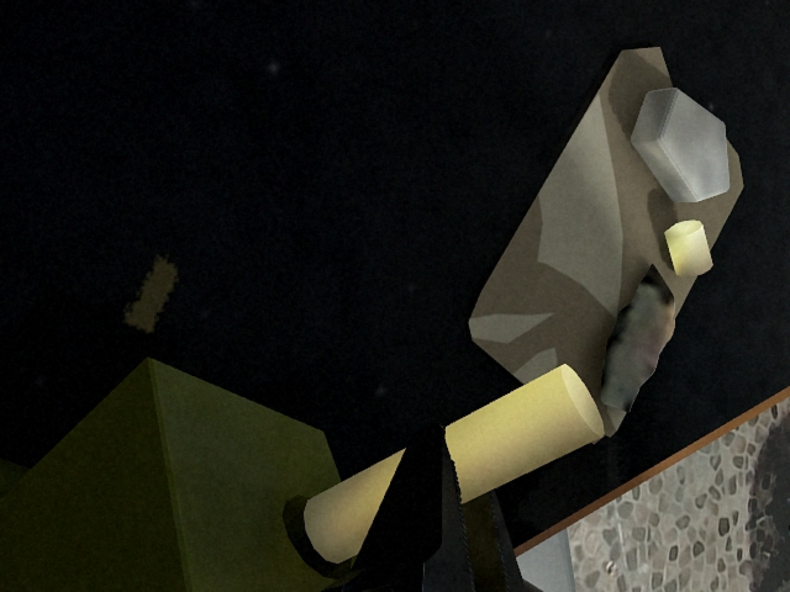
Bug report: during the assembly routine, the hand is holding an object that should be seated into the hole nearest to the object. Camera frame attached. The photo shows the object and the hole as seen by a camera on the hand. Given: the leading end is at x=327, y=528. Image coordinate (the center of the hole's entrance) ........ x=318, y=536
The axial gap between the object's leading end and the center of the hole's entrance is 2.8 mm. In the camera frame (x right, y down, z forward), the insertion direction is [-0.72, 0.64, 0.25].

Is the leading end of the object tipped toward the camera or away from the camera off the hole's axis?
Away

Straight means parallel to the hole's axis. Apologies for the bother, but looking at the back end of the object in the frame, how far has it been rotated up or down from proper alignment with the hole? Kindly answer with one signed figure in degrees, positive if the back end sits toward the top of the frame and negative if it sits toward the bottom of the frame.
-9.9°

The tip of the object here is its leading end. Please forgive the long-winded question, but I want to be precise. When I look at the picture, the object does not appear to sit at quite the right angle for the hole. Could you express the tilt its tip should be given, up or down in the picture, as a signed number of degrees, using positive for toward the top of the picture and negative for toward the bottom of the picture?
-9.9°

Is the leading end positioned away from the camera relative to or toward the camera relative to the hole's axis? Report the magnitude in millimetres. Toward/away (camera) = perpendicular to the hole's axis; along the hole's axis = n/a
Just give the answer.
0 mm
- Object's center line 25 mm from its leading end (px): x=427, y=478
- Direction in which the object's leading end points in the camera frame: [-0.79, 0.49, 0.37]
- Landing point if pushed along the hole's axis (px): x=317, y=536
